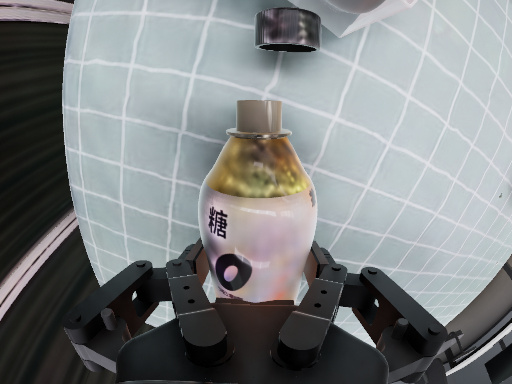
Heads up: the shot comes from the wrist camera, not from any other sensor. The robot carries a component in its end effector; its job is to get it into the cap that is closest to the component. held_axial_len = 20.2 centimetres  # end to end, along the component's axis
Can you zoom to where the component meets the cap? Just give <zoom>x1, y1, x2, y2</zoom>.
<zoom>90, 0, 390, 300</zoom>
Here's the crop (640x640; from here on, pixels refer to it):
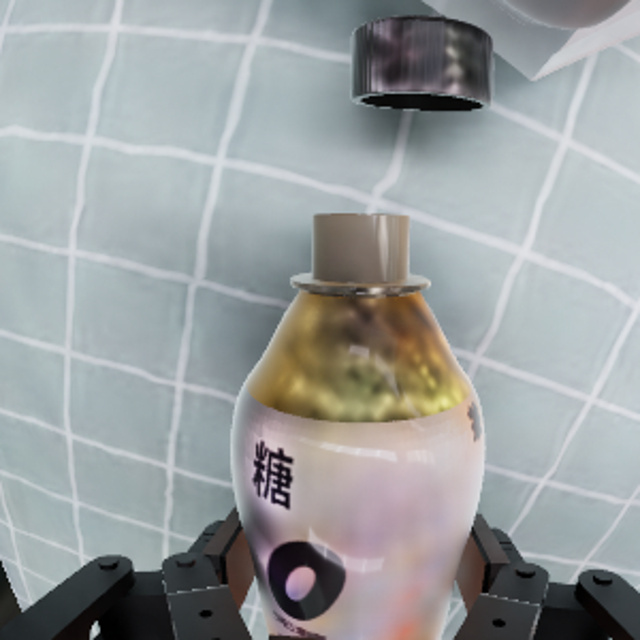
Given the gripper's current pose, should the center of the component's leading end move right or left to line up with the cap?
Right
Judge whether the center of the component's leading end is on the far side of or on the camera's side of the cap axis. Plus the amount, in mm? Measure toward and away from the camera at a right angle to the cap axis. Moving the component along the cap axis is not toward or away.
Can't tell exactly from this view: somewhere between 15.0 mm to the camera's side and 1.0 mm to the camera's side. I'd look again from closer, or from another side.
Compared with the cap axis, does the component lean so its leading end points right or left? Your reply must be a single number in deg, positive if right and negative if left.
0
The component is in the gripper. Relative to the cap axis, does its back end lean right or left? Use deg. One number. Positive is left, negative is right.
0
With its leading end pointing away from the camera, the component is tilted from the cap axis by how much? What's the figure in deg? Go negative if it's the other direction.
+6
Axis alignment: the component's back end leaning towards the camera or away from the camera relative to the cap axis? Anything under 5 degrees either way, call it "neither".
Towards
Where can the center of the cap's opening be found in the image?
[421, 102]
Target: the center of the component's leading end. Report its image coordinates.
[360, 213]
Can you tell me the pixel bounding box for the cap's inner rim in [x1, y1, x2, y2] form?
[359, 93, 483, 110]
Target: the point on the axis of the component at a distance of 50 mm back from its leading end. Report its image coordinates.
[359, 418]
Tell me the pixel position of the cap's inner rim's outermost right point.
[483, 107]
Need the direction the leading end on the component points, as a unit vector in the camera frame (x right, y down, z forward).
[0.00, -0.92, -0.39]
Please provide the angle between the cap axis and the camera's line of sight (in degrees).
82 degrees
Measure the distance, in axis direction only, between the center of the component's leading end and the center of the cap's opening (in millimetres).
26.6 mm
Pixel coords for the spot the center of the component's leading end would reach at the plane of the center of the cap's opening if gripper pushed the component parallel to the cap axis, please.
[361, 98]
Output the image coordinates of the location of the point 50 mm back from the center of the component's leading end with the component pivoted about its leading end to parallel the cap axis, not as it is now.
[359, 409]
